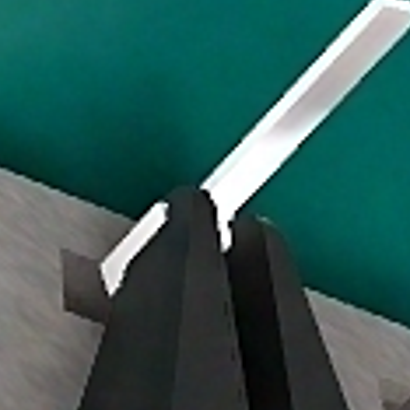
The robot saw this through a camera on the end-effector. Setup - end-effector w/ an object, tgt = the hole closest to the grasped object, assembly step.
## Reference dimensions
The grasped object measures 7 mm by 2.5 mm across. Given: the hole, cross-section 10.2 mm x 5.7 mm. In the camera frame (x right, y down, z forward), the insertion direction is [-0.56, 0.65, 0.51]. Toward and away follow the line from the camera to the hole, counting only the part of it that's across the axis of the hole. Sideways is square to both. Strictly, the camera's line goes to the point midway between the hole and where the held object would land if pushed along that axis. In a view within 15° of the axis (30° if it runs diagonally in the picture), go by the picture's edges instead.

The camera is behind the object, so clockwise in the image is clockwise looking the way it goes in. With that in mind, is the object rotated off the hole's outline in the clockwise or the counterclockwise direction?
It's rotated off in the counterclockwise direction.
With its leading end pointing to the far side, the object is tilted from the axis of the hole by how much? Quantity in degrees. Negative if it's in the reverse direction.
0.1
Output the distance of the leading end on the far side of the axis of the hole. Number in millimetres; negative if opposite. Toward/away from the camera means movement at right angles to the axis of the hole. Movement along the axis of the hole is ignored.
0.3
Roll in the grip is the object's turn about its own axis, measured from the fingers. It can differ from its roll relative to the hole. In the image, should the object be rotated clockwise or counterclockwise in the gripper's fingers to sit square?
clockwise
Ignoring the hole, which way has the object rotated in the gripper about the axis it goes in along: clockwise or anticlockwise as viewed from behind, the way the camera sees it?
anticlockwise
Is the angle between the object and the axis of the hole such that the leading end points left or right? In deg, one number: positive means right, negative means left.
-0.6
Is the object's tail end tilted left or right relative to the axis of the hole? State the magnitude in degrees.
0.6 deg right
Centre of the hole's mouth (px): [126, 302]
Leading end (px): [146, 287]
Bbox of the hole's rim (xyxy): [60, 247, 192, 356]
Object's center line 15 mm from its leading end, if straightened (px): [275, 146]
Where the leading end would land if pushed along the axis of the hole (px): [131, 303]
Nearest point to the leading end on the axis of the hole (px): [141, 285]
